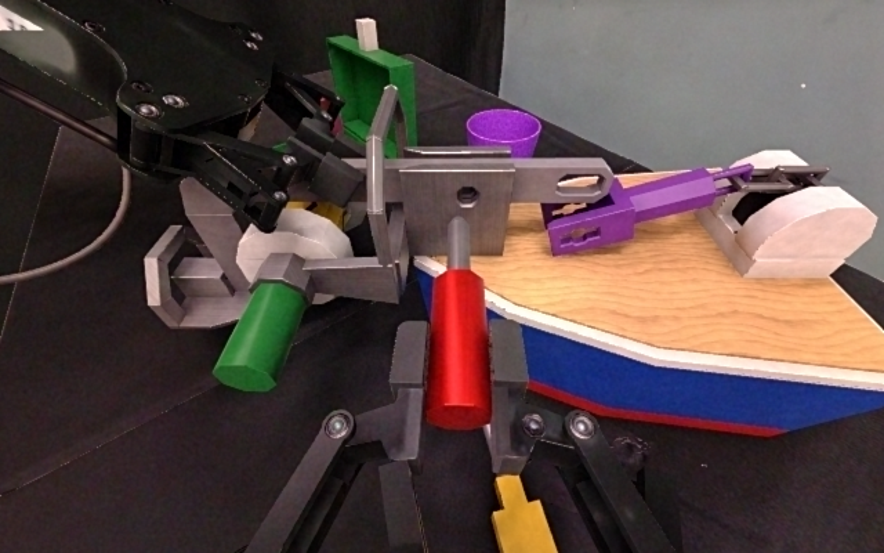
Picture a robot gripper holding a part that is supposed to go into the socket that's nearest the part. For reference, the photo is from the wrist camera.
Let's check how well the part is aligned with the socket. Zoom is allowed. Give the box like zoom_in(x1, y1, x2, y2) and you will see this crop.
zoom_in(370, 100, 540, 270)
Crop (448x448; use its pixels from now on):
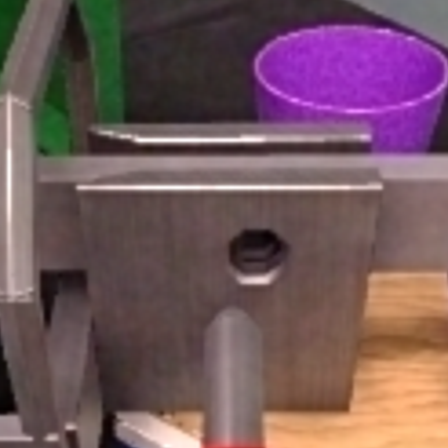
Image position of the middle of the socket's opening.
x=256, y=256
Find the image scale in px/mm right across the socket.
5.8
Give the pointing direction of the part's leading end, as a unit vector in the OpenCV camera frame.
[0.03, -0.74, 0.67]
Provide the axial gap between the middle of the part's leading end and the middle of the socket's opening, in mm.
26.1 mm
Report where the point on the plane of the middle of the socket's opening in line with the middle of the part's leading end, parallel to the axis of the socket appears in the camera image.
x=232, y=220
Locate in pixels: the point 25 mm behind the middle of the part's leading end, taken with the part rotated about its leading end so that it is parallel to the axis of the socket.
x=232, y=439
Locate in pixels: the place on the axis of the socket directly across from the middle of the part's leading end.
x=260, y=355
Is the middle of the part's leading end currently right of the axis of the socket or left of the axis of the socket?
left
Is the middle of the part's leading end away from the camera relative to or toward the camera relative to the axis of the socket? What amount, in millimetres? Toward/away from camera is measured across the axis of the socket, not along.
toward, 7.4 mm
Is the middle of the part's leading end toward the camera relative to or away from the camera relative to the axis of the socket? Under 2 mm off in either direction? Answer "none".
toward
